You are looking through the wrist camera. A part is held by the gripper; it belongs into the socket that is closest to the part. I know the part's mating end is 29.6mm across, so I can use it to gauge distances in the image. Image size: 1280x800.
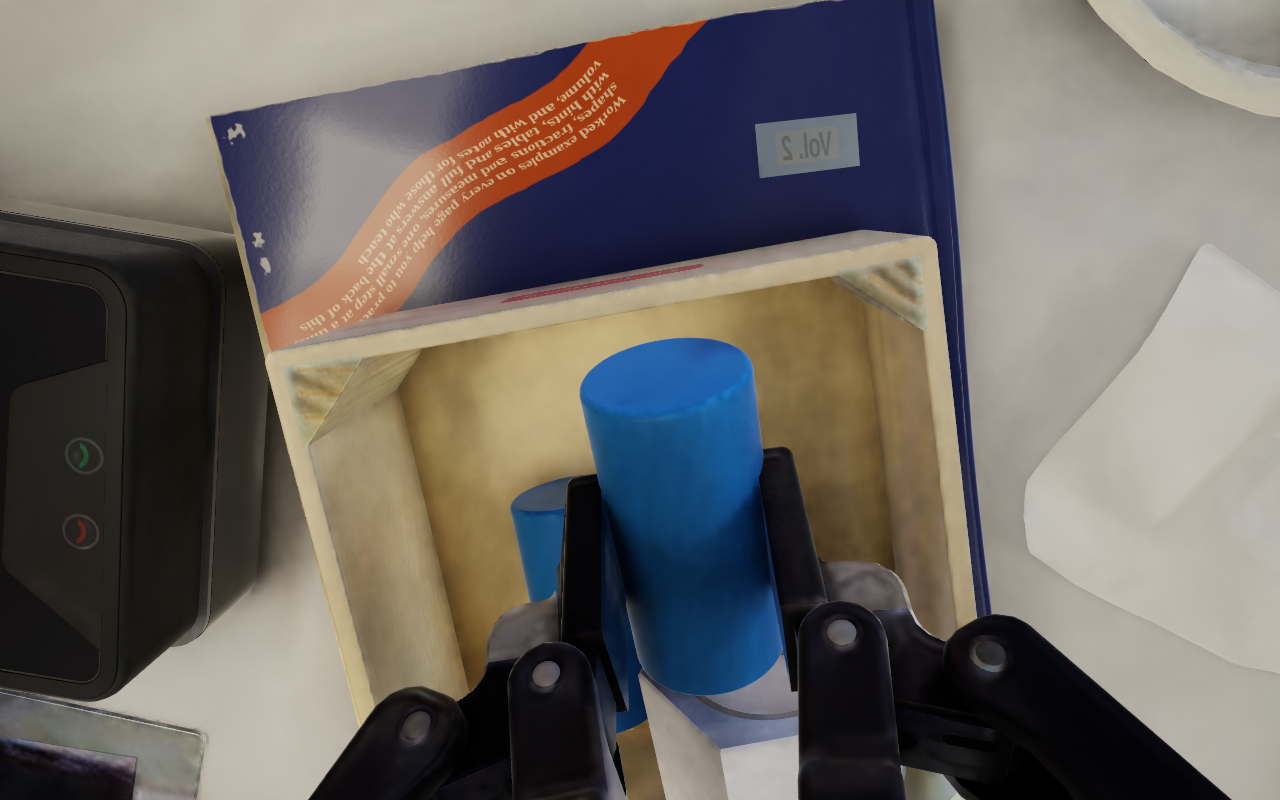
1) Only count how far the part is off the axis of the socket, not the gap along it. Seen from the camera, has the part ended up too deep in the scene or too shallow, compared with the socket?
Too shallow

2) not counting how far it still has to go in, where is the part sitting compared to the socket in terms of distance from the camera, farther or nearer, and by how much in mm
nearer, 3.9 mm
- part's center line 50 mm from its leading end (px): (673, 424)
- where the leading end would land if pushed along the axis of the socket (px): (715, 670)

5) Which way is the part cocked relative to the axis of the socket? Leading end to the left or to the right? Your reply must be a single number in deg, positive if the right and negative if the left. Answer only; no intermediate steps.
-0.1
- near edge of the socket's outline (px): (780, 713)

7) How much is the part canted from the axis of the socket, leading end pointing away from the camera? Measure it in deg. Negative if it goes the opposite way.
0.6

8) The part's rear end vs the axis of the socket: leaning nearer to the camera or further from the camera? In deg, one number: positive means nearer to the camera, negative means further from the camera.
0.6
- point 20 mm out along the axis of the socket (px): (756, 571)
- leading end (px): (710, 642)
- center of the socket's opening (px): (767, 649)
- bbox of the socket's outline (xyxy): [684, 594, 854, 714]
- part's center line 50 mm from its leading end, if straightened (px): (672, 422)
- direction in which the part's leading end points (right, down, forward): [0.17, 0.88, 0.45]
